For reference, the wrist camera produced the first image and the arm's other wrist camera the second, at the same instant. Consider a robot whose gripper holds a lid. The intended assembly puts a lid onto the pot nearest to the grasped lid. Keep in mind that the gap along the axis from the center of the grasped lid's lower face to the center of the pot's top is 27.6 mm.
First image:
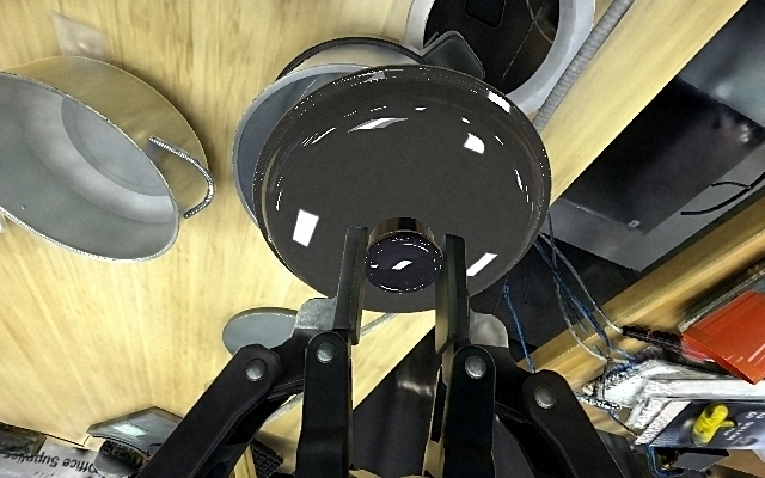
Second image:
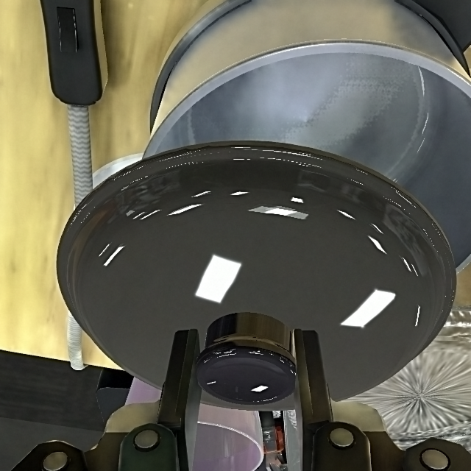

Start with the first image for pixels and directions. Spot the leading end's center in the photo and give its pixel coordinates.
(400, 220)
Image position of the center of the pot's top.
(354, 197)
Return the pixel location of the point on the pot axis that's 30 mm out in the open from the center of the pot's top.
(345, 235)
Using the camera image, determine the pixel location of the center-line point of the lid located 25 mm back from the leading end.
(402, 261)
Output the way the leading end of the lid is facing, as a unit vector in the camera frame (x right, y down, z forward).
[0.01, -0.66, 0.75]
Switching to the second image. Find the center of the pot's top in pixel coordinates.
(319, 217)
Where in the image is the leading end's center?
(251, 300)
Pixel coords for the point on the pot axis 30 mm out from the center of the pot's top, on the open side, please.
(329, 286)
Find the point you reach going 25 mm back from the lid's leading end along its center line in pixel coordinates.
(247, 369)
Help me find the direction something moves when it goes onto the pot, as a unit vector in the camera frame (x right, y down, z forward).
[0.01, -0.70, 0.71]
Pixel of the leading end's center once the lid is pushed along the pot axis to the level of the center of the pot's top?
(250, 238)
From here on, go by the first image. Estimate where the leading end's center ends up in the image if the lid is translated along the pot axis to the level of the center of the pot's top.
(401, 185)
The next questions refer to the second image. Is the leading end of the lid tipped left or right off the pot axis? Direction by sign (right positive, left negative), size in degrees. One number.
3.7
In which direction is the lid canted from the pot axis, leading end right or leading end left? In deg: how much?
Right, 3.7 deg
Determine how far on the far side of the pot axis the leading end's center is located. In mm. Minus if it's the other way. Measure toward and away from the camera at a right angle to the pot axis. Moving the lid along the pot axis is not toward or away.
7.3
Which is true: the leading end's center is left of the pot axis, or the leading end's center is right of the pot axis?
Left
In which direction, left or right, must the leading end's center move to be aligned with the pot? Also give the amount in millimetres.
Right, 24.0 mm
